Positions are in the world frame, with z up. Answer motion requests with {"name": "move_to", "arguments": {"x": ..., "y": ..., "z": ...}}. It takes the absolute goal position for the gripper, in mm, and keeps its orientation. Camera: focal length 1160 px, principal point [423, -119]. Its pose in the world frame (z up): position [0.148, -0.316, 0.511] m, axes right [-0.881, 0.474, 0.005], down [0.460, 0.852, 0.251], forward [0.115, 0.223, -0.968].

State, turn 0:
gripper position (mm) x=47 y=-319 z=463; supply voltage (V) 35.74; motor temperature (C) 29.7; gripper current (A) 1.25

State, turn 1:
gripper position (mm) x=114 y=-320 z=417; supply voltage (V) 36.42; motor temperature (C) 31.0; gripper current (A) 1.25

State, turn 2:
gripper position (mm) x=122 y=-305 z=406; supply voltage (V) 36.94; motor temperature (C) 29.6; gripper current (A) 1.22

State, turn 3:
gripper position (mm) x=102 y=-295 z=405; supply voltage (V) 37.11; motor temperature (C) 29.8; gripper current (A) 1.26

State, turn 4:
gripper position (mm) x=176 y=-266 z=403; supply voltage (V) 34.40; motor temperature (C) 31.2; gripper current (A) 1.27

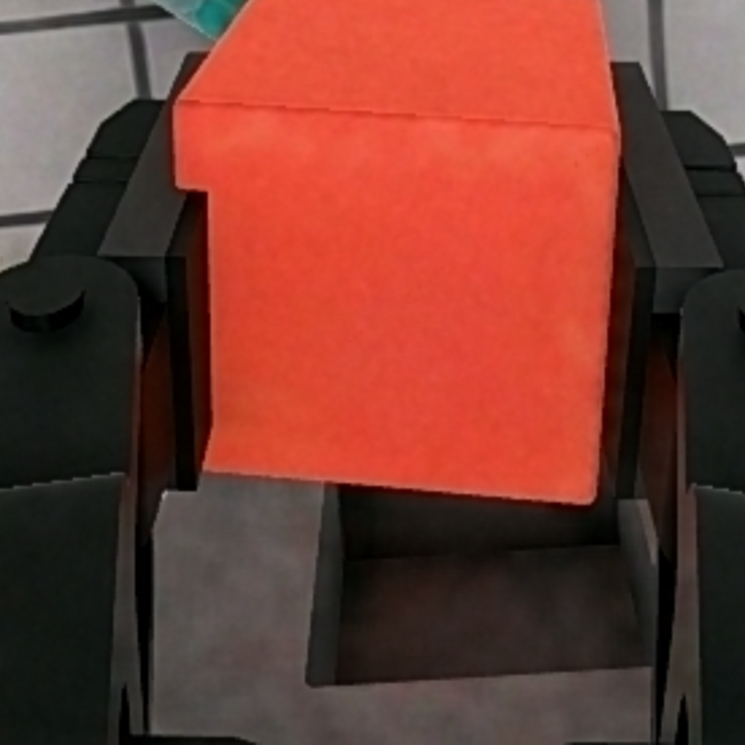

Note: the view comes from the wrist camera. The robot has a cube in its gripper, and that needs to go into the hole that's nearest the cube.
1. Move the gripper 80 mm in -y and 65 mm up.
{"name": "move_to", "arguments": {"x": 176, "y": -346, "z": 468}}
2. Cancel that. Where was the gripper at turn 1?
x=114 y=-320 z=417
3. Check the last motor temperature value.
31.2 C
